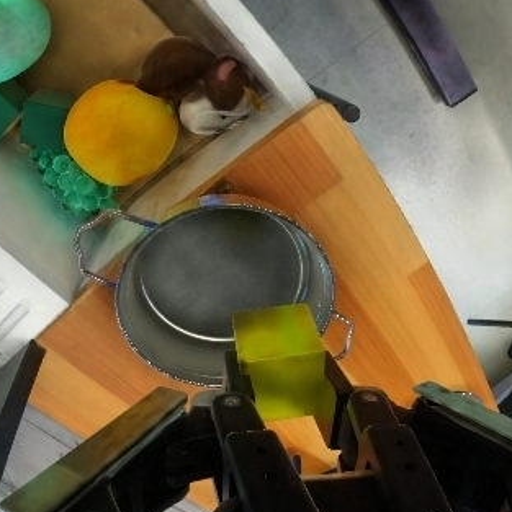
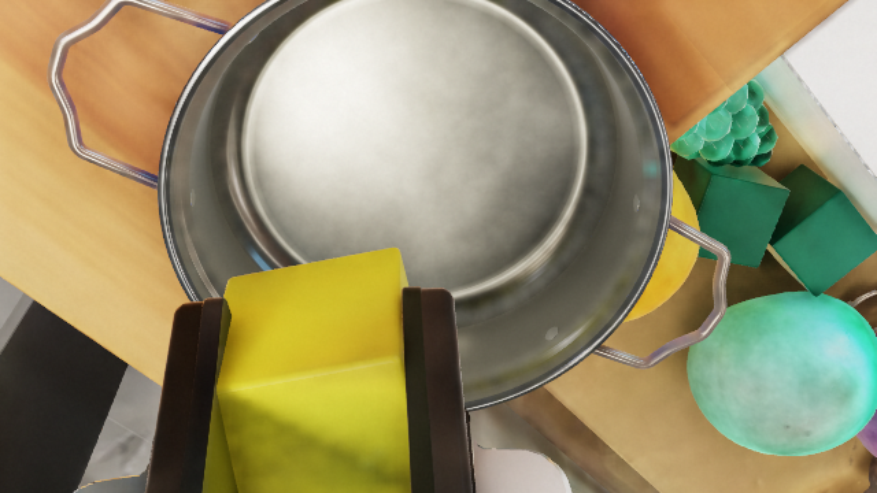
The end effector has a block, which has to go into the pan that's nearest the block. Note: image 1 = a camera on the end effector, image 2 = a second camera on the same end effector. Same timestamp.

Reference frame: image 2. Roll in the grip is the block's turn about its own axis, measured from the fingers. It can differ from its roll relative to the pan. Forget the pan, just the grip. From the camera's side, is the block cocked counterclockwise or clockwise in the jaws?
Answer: counterclockwise
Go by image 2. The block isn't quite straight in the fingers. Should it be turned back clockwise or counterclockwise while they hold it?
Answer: It should be turned back clockwise, 8.6 degrees.
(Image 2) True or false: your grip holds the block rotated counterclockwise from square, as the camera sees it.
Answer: True
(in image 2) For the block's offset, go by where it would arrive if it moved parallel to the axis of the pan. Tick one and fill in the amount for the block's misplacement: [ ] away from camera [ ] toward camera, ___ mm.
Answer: Away from camera, 7.1 mm
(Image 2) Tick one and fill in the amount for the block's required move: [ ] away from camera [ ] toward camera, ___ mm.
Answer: Toward camera, 7.1 mm
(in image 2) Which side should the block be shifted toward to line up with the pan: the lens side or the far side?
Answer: the lens side
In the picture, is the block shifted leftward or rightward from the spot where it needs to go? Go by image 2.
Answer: It's shifted leftward.
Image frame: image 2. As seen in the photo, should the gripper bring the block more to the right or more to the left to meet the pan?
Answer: It should bring it more to the right.
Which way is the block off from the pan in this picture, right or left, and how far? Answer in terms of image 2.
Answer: Left, 14.5 mm
